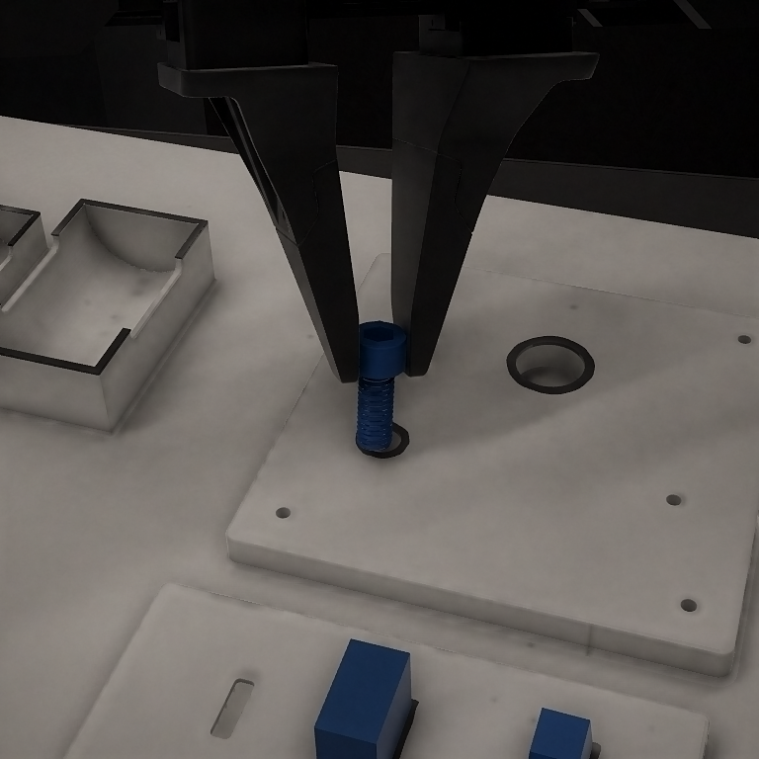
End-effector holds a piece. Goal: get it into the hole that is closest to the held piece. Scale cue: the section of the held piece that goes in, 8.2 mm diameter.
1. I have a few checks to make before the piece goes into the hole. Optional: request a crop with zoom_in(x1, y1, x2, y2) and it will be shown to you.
zoom_in(280, 310, 480, 510)
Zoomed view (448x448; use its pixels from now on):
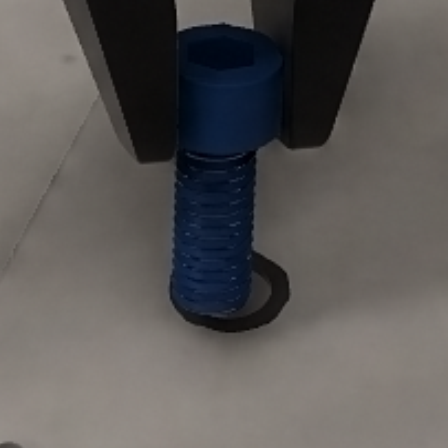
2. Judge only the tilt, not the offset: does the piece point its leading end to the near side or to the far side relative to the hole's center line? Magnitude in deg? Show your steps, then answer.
If it were straight, the piece would be seen about 46° from end-on
It's seen about 57° from end-on
Its top leans 57 - 46 = 11° to the far side, so its leading end points to the near side
Final answer: Near side, 11°
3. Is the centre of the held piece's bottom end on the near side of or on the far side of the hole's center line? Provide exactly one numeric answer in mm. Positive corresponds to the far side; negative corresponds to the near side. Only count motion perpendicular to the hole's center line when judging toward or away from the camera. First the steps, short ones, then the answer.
Leading end at [211, 296], hole at [229, 289]
Gap along the axis ≈ 3.7 mm
Pushed straight in, it lands at [212, 322]
Its miss has a component of 33.2 px to the near side
Scale that way ≈ 6.67 px/mm
Offset = 33.2 / 6.67 = 5.0 mm
Final answer: -5.0
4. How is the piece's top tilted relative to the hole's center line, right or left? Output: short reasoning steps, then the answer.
Leading end at [211, 296]
20 mm back along its center line: [218, 128]
If it were straight, that would be at [206, 151]
The difference has a component of 13.0 px right
At about 10.0 px/mm, that's 13.0 / 10.0 = 1.3 mm
Its top leans asin(1.3 / 20) = 4° that way, so its leading end points left
Final answer: Right
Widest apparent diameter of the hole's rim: 83 px
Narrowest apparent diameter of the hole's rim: 58 px
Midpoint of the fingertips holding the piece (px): [231, 144]
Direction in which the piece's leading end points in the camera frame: [-0.04, 0.86, 0.50]
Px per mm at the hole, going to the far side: 6.6
